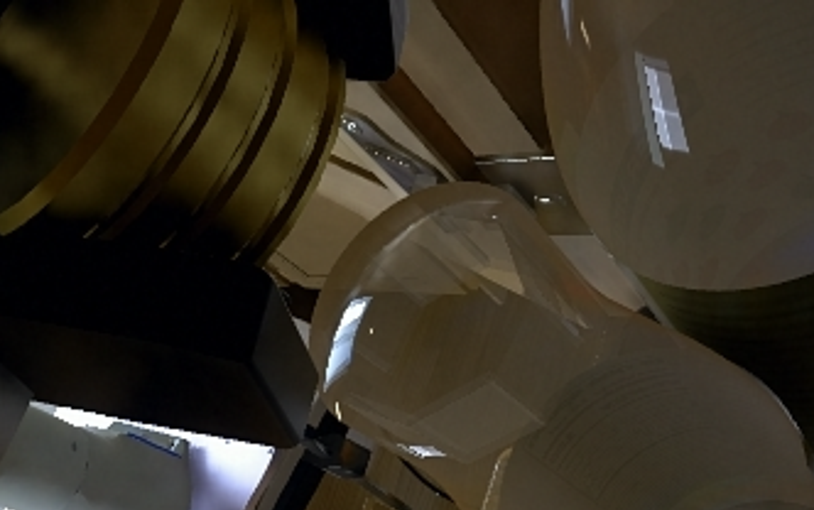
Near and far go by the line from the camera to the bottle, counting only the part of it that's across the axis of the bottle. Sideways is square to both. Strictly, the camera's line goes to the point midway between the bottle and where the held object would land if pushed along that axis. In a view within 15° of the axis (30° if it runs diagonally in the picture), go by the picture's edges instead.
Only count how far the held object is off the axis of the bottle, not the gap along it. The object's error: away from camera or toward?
Away from the camera.
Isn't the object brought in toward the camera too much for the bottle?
No
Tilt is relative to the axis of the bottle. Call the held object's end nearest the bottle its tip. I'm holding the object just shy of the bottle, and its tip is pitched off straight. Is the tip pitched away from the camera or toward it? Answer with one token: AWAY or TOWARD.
TOWARD
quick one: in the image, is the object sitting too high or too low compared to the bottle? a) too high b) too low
b
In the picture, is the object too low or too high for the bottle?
It's too low in the picture.
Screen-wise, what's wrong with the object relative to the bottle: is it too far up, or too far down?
It's too far down on the screen.
